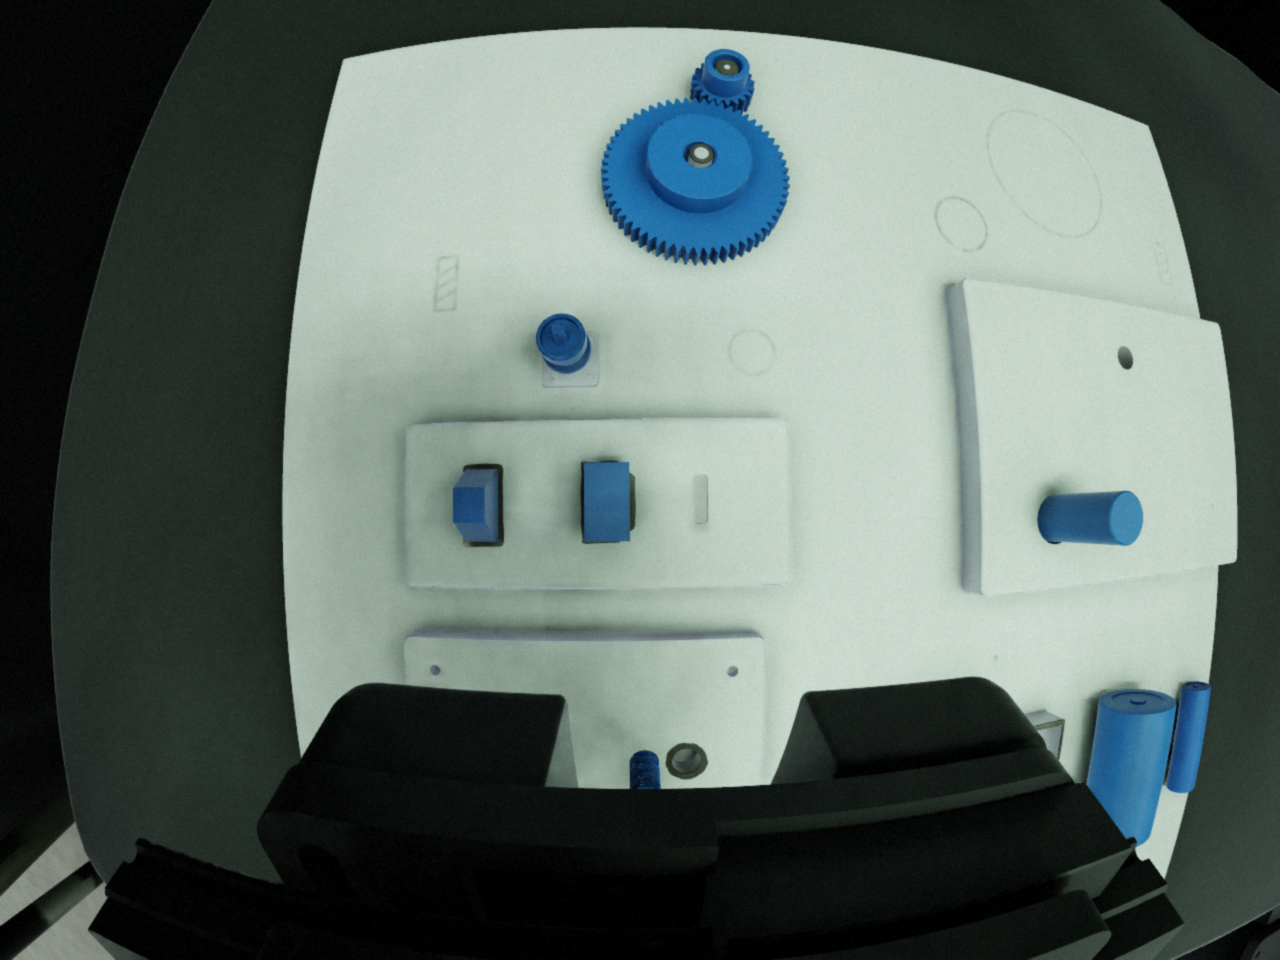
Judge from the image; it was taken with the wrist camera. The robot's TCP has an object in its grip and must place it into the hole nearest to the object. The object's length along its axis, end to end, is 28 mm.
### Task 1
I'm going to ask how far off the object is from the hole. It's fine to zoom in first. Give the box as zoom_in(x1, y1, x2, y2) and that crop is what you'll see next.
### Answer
zoom_in(560, 670, 720, 830)
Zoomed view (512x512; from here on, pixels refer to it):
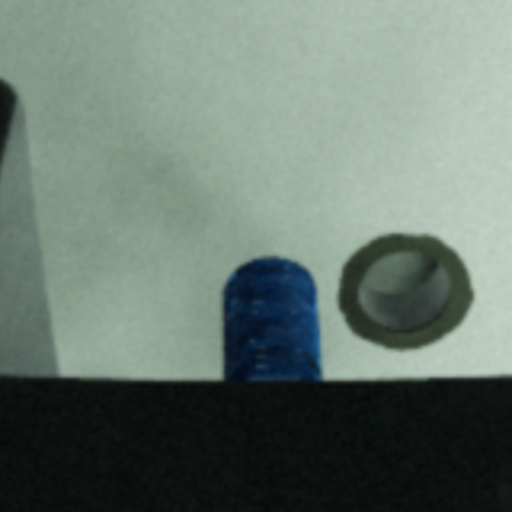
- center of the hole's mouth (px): (404, 292)
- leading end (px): (269, 289)
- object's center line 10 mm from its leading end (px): (270, 357)
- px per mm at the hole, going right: 10.4
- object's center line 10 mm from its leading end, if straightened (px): (272, 335)
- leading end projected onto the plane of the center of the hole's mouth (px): (266, 234)
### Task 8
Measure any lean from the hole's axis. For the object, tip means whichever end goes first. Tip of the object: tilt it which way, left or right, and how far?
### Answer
2° to the left
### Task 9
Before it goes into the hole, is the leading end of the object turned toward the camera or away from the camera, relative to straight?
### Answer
toward
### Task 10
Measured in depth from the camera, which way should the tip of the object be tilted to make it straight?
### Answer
Away from the camera
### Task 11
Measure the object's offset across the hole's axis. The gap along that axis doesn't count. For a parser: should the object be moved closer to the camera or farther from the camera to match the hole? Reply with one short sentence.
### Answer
It should be moved farther from the camera.
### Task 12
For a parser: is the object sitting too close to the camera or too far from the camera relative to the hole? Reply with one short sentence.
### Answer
It is too close to the camera.
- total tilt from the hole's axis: 13°
